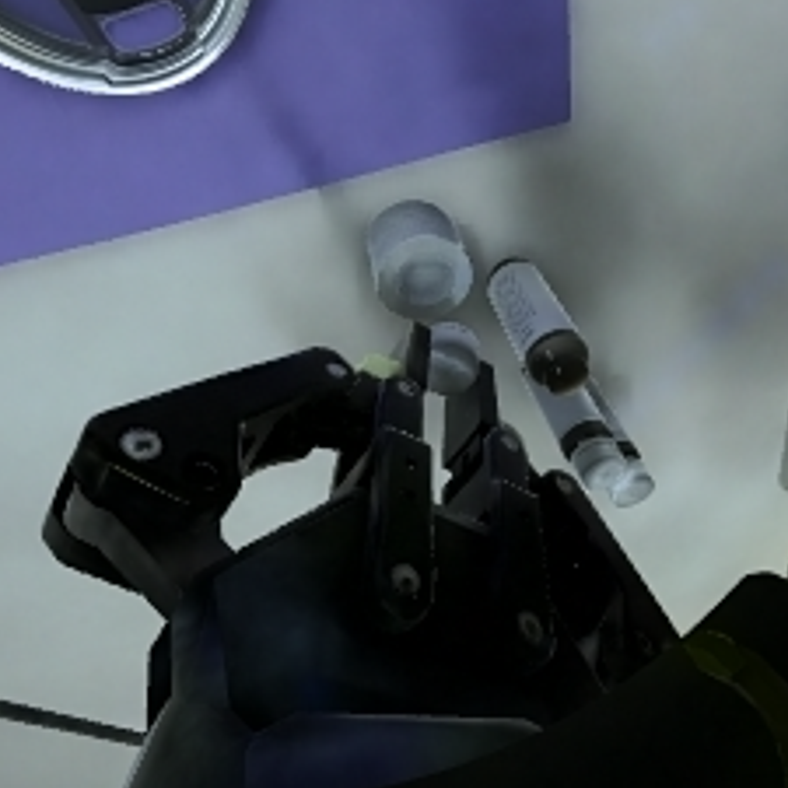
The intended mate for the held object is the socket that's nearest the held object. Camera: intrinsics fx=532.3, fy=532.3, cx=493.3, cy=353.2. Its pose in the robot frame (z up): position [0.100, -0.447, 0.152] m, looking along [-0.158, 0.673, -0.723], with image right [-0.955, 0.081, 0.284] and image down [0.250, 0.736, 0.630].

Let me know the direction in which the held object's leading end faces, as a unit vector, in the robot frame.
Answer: [-0.23, 0.18, -0.96]

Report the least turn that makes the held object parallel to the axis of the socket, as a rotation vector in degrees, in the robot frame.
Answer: [-10, -13, 0]

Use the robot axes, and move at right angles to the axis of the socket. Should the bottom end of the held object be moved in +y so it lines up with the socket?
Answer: no

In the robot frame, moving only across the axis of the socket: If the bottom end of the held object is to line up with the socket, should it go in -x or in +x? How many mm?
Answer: +x, 0.6 mm

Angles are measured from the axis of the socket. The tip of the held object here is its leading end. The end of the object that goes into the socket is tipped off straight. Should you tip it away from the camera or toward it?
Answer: toward

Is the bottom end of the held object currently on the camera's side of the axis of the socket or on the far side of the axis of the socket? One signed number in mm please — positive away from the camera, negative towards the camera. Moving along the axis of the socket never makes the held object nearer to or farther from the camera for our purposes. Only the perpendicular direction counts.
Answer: 10.3

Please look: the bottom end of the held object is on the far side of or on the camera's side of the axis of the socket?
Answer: far side

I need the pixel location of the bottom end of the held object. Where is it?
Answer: x=448, y=349

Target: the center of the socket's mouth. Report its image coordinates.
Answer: x=426, y=280

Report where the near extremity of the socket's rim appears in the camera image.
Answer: x=417, y=255

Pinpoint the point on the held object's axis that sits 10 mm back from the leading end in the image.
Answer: x=447, y=365

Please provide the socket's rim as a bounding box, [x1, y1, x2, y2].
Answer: [395, 254, 455, 305]

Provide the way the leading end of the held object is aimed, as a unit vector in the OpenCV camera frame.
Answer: [-0.04, -0.53, 0.85]

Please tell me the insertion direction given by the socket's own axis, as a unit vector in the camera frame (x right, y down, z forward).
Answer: [-0.28, -0.63, 0.72]

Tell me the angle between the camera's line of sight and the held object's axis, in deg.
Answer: 31°

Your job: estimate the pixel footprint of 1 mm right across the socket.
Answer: 2.7

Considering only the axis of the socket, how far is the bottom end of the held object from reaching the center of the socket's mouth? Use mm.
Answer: 28.4 mm

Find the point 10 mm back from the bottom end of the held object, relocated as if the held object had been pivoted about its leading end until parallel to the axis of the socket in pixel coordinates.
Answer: x=455, y=367

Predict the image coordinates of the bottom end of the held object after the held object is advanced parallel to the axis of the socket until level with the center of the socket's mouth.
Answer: x=432, y=302
